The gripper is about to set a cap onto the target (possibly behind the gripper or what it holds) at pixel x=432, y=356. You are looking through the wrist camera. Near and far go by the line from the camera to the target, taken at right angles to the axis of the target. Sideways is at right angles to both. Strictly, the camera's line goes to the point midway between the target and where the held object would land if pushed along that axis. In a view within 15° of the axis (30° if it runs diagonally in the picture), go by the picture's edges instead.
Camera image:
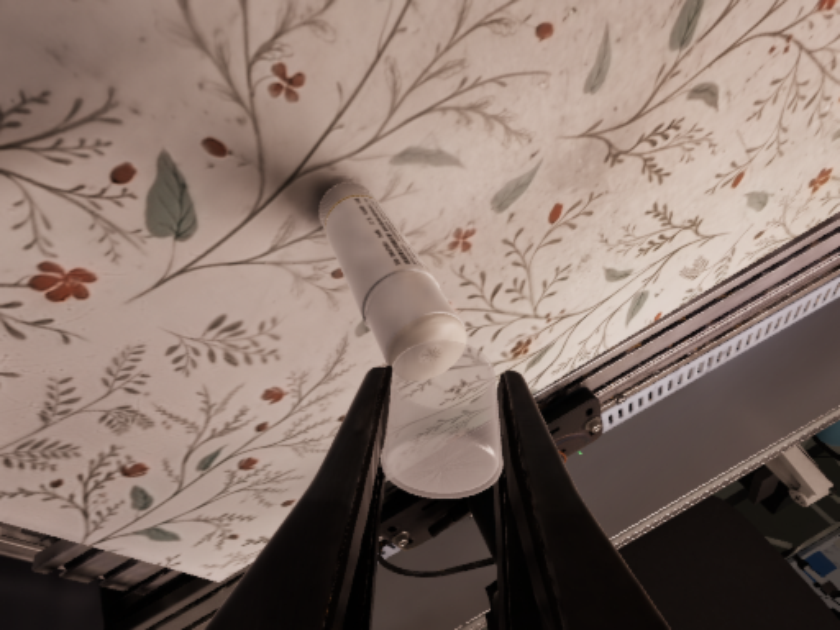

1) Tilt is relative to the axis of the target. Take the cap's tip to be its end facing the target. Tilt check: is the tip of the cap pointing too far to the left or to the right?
right
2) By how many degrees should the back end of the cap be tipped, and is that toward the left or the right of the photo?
22°, toward the right.
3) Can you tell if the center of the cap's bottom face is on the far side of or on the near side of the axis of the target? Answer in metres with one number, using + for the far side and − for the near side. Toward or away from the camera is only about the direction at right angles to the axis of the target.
0.0001
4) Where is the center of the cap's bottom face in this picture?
(442, 377)
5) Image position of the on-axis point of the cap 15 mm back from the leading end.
(441, 428)
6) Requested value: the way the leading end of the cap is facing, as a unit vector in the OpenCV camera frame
[0.05, -0.64, 0.77]
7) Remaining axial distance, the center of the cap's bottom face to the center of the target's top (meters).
0.0077 m
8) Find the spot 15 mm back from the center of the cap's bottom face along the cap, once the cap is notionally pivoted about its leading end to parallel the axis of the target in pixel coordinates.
(469, 424)
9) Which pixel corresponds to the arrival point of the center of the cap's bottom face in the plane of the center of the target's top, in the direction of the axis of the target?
(430, 357)
